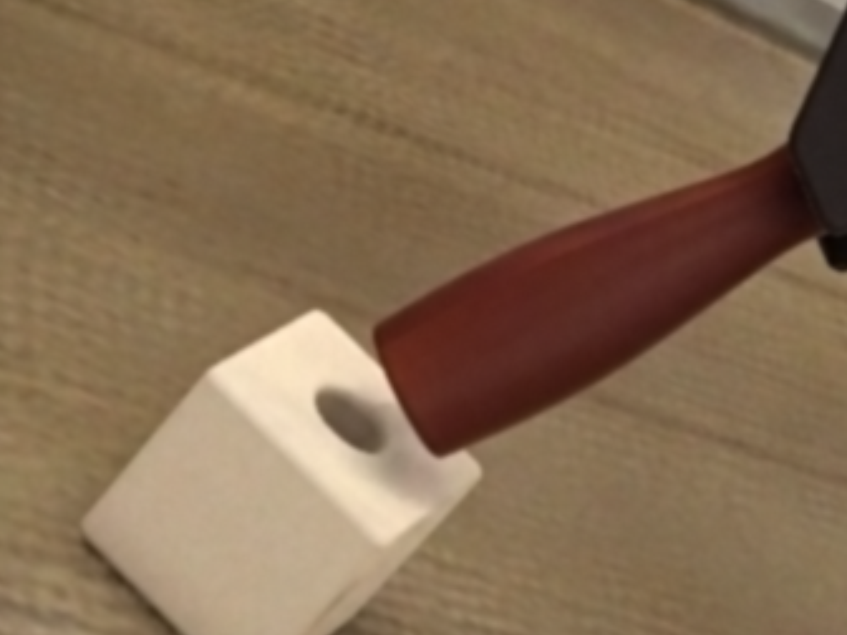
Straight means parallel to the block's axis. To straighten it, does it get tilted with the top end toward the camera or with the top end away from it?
Top toward
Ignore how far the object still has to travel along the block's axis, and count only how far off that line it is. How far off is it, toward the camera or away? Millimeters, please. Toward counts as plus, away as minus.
+1.2 mm
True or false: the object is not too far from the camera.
True
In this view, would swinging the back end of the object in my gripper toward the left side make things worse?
No
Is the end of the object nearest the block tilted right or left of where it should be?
left
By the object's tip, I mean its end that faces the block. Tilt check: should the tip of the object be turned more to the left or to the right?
right
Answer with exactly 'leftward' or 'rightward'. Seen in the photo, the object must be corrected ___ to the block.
leftward
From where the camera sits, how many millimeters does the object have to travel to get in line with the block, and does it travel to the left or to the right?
2.3 mm, to the left
